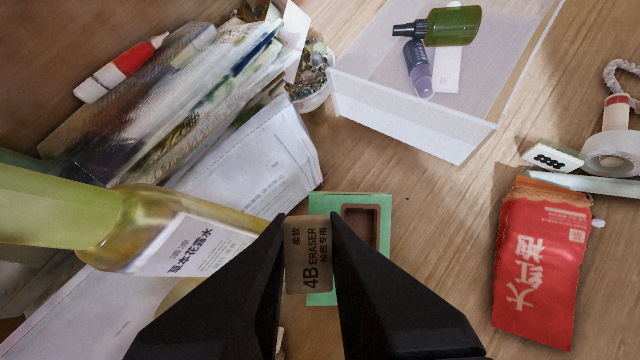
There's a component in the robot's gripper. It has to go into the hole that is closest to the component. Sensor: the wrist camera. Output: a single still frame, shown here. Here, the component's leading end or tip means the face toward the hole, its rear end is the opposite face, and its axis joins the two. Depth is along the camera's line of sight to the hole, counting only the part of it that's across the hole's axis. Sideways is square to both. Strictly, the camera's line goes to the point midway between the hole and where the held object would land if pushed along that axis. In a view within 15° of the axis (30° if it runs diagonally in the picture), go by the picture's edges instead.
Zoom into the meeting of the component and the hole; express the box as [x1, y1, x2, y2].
[230, 110, 430, 310]
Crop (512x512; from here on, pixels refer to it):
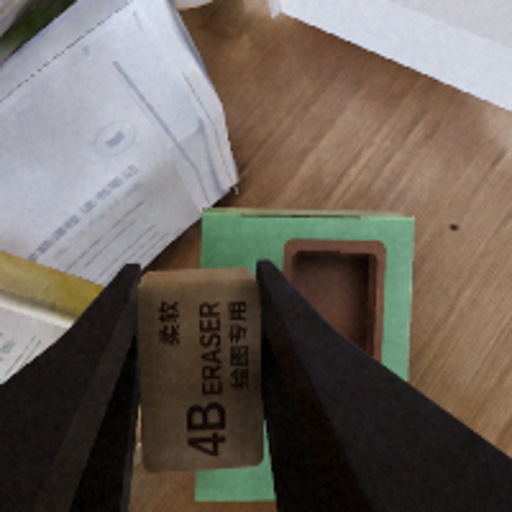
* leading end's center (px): [200, 353]
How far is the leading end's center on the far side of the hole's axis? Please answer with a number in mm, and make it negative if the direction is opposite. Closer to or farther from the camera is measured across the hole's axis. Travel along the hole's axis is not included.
-18.0
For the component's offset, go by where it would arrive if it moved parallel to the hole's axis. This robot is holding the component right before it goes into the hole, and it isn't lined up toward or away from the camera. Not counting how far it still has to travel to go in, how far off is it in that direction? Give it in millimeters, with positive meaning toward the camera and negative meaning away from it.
+18.0 mm
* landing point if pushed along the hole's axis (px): [201, 305]
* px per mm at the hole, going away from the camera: 3.3
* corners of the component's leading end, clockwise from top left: [141, 270], [253, 265], [258, 434], [148, 441]
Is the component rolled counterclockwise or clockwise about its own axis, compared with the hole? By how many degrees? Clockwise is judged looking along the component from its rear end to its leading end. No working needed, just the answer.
counterclockwise, 3 degrees
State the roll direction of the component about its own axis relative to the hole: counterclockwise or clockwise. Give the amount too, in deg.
counterclockwise, 3 degrees
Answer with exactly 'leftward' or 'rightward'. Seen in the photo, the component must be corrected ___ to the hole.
rightward
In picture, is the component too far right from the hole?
No
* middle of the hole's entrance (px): [332, 318]
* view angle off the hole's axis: 21 degrees
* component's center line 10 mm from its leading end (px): [200, 371]
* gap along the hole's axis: 37.9 mm
